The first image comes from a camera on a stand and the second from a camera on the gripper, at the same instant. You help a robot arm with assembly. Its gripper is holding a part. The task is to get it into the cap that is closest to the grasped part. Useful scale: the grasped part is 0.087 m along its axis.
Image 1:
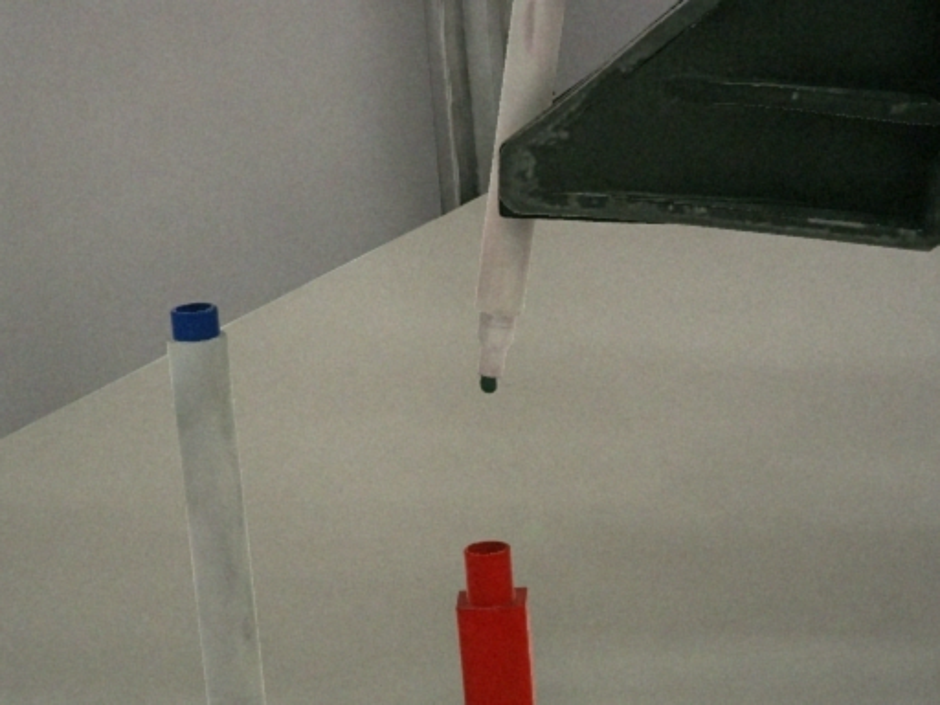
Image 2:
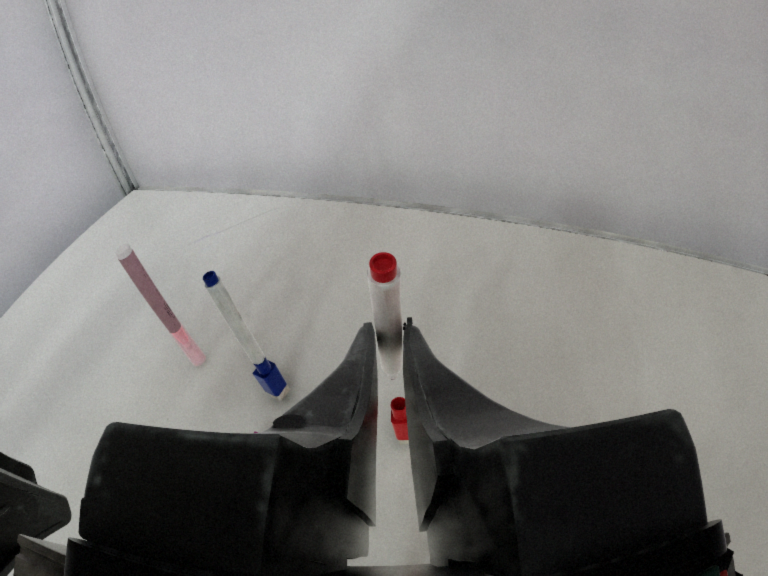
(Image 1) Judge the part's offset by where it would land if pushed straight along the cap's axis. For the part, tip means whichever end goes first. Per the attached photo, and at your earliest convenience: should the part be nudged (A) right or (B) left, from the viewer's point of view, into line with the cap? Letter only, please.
B
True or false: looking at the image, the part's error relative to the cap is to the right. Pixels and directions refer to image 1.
True
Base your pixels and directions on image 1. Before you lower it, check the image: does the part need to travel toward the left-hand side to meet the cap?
Yes
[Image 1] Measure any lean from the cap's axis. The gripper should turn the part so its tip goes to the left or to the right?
So the tip goes to the right.
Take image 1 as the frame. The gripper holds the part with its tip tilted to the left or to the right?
The tip is tilted to the left.
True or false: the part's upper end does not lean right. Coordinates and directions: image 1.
false
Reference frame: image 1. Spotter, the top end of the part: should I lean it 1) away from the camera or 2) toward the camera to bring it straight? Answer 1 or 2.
2
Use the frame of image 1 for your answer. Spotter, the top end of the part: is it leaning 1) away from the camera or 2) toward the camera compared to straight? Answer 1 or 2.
1
